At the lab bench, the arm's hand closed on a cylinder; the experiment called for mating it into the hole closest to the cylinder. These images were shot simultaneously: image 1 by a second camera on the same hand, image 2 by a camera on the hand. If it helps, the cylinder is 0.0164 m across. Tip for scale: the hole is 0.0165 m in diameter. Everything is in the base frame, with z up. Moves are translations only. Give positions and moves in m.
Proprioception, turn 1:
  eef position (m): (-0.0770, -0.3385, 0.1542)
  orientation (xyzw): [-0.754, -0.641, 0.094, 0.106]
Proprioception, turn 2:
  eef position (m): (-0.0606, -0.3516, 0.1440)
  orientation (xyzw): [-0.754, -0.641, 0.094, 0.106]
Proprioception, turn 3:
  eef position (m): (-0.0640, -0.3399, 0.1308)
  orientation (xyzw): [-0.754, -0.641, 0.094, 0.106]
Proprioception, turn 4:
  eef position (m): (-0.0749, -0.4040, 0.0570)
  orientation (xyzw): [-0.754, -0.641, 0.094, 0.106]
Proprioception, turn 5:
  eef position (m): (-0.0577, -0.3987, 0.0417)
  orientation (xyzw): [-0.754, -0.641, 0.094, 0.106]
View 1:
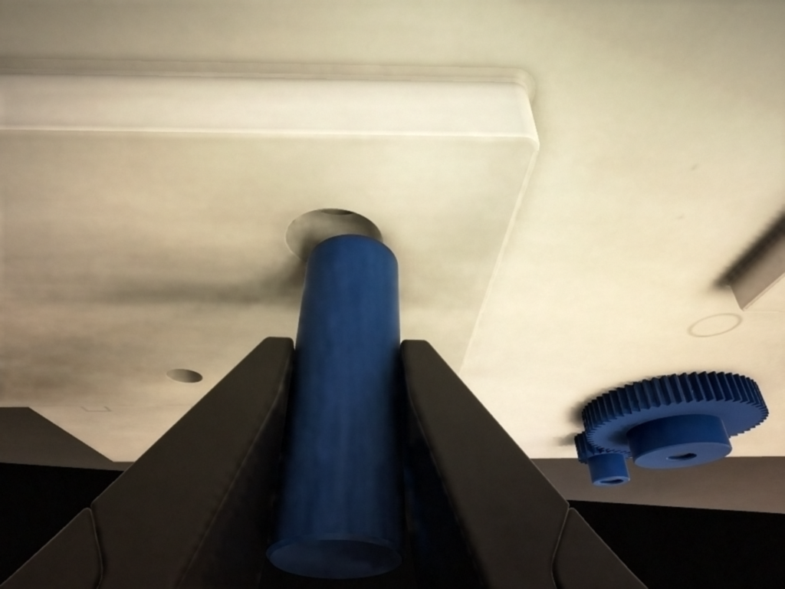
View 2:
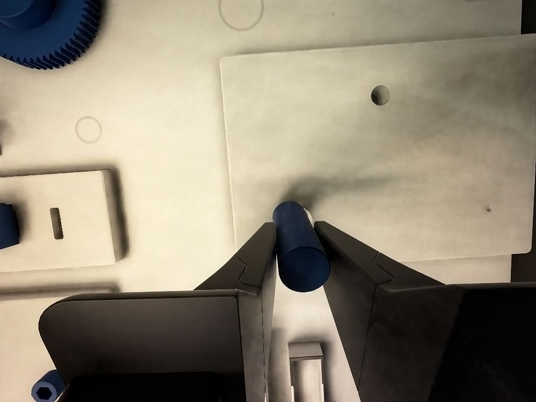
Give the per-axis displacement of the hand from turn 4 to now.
(0.0172, 0.0053, -0.0153)
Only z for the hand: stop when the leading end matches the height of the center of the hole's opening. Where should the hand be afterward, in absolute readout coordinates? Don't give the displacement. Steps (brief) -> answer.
Now at (-0.0577, -0.3987, 0.0417)
Move by (0.0000, 0.0000, -0.0027)
x: -0.0577 + 0.0000 = -0.0577
y: -0.3987 + 0.0000 = -0.3987
z: 0.0417 - 0.0027 = 0.0390
Final answer: (-0.0577, -0.3987, 0.0390)
